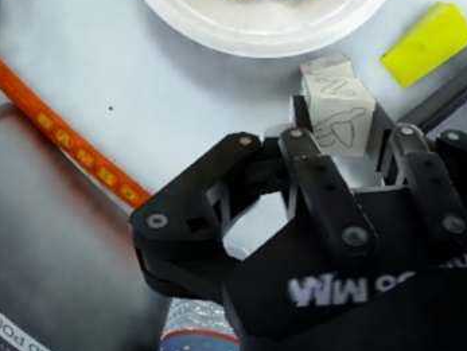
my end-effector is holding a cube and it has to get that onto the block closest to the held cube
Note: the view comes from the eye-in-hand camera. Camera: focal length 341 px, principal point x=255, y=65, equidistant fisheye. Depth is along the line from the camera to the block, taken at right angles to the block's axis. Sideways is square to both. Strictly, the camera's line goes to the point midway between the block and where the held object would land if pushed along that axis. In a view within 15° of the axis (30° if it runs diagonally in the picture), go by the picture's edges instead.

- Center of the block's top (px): x=333, y=90
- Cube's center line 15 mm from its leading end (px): x=333, y=115
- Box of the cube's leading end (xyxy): [296, 74, 359, 129]
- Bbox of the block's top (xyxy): [301, 59, 362, 120]
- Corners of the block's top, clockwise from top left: x=301, y=75, x=351, y=59, x=362, y=105, x=315, y=120
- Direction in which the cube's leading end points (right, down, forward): [0.02, -0.30, 0.95]
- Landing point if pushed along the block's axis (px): x=321, y=89
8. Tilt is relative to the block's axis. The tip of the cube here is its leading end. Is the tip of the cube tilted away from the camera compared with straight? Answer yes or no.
no
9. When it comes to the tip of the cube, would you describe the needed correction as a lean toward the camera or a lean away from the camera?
Away
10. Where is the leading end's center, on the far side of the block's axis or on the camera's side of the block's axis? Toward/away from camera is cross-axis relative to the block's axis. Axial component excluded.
Camera's side
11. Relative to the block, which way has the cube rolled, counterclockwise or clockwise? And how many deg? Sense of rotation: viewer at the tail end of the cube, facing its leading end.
Clockwise, 22 degrees
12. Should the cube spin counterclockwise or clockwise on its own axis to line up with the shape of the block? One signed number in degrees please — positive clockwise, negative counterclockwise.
-22
